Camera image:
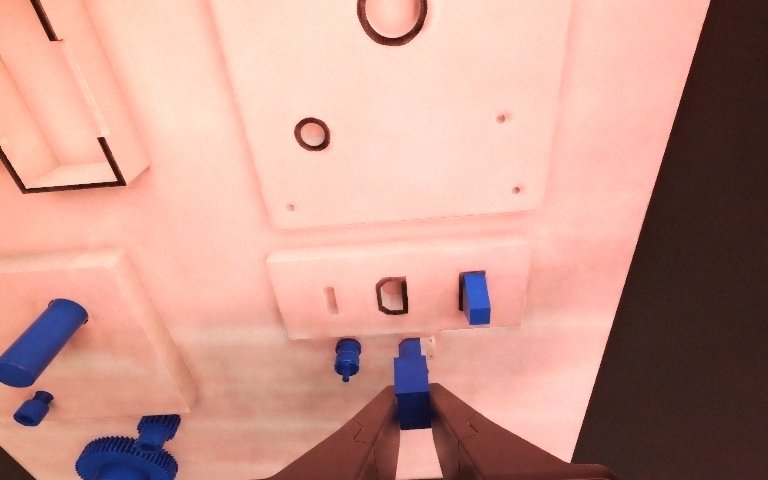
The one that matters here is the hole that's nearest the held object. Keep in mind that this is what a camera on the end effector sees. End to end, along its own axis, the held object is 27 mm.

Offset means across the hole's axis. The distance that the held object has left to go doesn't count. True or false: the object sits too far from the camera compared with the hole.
True
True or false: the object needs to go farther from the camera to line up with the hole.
False
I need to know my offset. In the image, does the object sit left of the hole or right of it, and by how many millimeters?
Right of it, 7.0 mm
